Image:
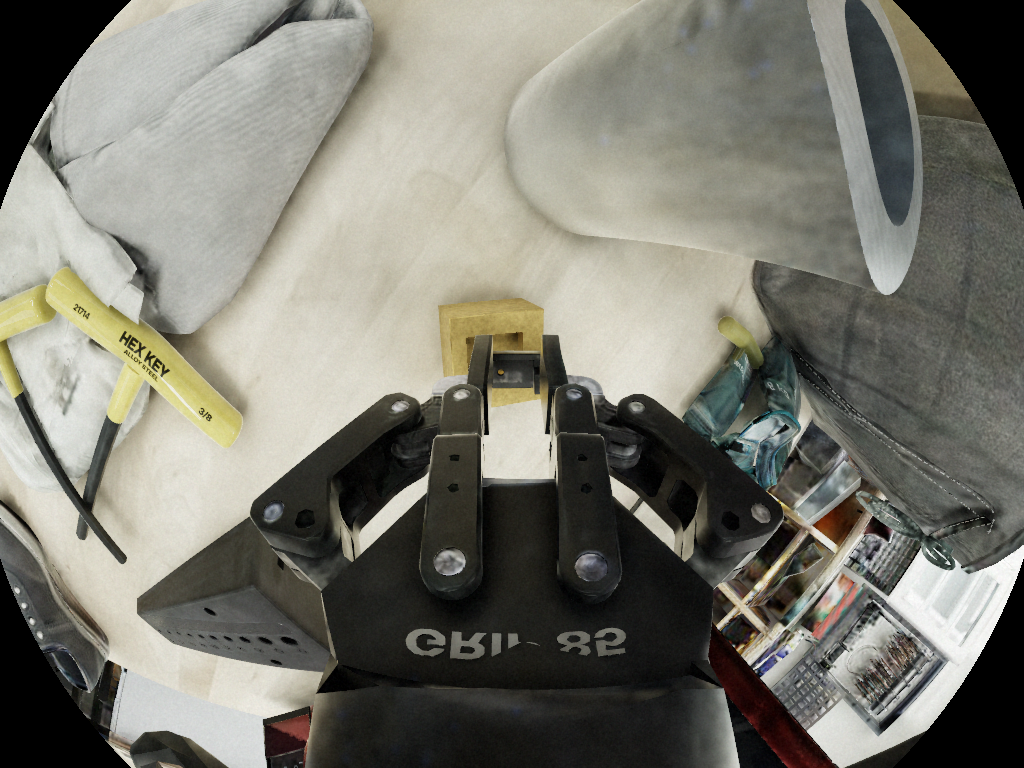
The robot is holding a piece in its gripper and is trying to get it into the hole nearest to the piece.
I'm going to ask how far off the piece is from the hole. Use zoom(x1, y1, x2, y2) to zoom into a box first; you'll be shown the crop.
zoom(450, 280, 590, 420)
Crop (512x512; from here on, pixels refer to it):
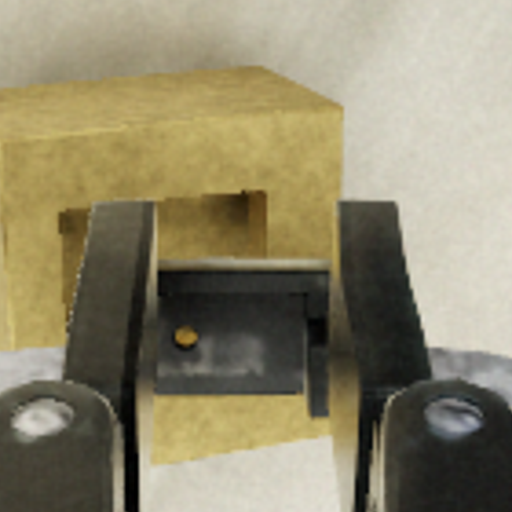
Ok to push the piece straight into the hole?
Not yet. Tilt the piece's back end 19.6° right, pivoting on its leading end. Shift the piece 5 mm left and 2 mm toward the top of the picture. Then guide it straight in.
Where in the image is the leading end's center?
(240, 325)
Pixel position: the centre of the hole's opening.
(167, 278)
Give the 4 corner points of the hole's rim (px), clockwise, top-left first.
(58, 210), (267, 186), (267, 340), (67, 370)
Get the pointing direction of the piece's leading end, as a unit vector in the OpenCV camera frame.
[-0.01, -0.40, 0.92]
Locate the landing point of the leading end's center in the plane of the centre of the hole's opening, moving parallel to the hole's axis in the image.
(206, 291)
